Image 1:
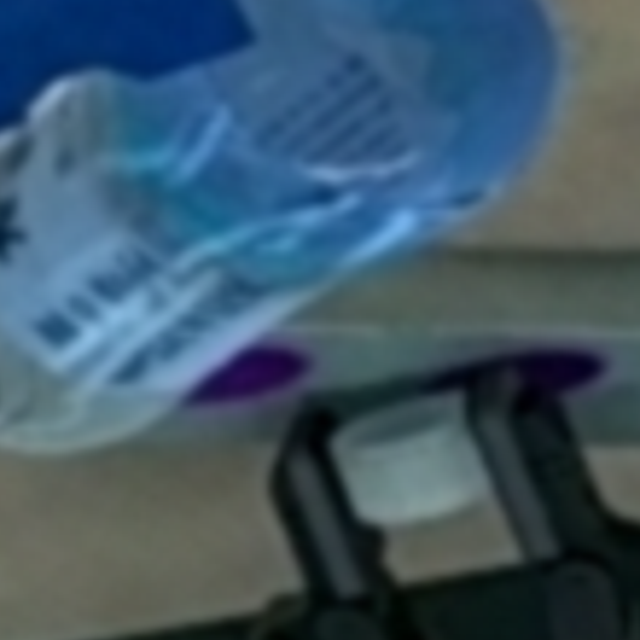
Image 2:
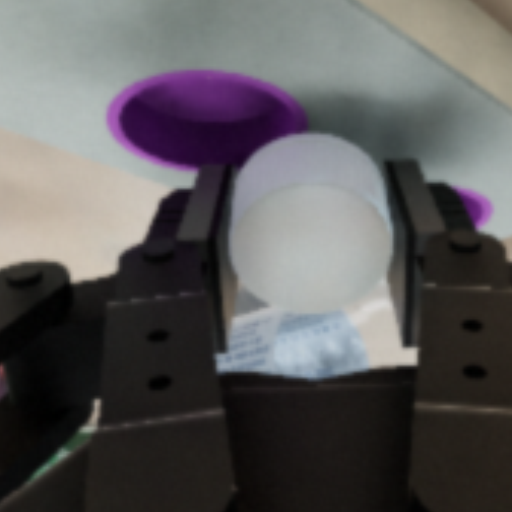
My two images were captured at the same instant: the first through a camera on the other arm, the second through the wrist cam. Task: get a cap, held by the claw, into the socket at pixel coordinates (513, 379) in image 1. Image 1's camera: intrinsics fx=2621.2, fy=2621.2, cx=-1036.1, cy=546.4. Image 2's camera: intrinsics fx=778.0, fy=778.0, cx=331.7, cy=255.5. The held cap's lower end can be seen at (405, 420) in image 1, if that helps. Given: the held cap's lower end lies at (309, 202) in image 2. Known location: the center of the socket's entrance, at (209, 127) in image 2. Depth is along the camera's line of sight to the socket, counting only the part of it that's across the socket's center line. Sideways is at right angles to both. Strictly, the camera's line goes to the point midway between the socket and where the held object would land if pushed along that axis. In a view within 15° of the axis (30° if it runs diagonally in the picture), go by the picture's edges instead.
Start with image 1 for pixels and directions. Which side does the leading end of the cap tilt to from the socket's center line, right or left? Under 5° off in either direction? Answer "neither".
Left

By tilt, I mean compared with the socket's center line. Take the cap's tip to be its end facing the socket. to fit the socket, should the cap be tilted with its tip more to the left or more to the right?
right

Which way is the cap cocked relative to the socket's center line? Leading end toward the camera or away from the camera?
Toward
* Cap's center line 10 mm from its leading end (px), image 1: (420, 462)
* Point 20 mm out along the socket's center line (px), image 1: (530, 466)
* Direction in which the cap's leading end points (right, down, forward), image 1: [-0.40, -0.91, -0.12]
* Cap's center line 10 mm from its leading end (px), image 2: (310, 229)
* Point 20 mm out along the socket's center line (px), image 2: (207, 226)
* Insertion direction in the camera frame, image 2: [-0.04, -0.93, 0.36]
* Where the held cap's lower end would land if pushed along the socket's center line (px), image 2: (308, 163)
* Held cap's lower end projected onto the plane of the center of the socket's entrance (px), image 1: (398, 382)

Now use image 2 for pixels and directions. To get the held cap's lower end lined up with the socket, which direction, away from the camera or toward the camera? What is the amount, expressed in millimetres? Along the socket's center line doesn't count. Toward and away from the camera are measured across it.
14.0 mm toward

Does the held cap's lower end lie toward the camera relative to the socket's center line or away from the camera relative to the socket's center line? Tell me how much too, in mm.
14.0 mm away
